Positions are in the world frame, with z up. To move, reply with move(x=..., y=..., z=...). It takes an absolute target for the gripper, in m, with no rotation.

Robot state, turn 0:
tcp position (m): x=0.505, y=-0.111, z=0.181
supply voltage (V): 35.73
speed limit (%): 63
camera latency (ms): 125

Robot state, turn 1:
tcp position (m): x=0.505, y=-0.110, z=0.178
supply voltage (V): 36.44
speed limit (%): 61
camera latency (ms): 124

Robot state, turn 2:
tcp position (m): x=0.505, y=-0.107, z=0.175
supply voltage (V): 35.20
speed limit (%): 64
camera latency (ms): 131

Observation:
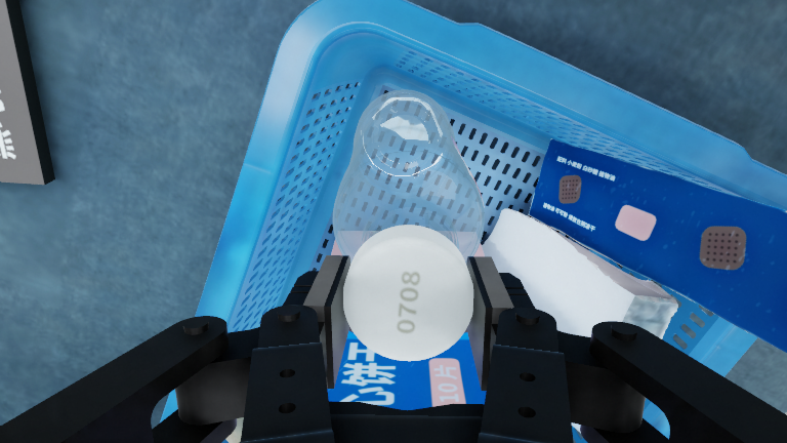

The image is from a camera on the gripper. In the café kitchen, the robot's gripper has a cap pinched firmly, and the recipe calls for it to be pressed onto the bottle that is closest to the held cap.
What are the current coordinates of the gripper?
x=0.505, y=-0.107, z=0.175
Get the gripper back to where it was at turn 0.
move(x=0.505, y=-0.111, z=0.181)
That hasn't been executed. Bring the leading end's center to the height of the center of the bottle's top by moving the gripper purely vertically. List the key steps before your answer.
Now at x=0.505, y=-0.107, z=0.175
Move by x=0.000, y=0.000, z=-0.016
x: 0.505 + 0.000 = 0.505
y: -0.107 + 0.000 = -0.107
z: 0.175 - 0.016 = 0.159
So: move(x=0.505, y=-0.107, z=0.159)
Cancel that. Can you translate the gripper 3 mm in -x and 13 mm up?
move(x=0.502, y=-0.107, z=0.188)
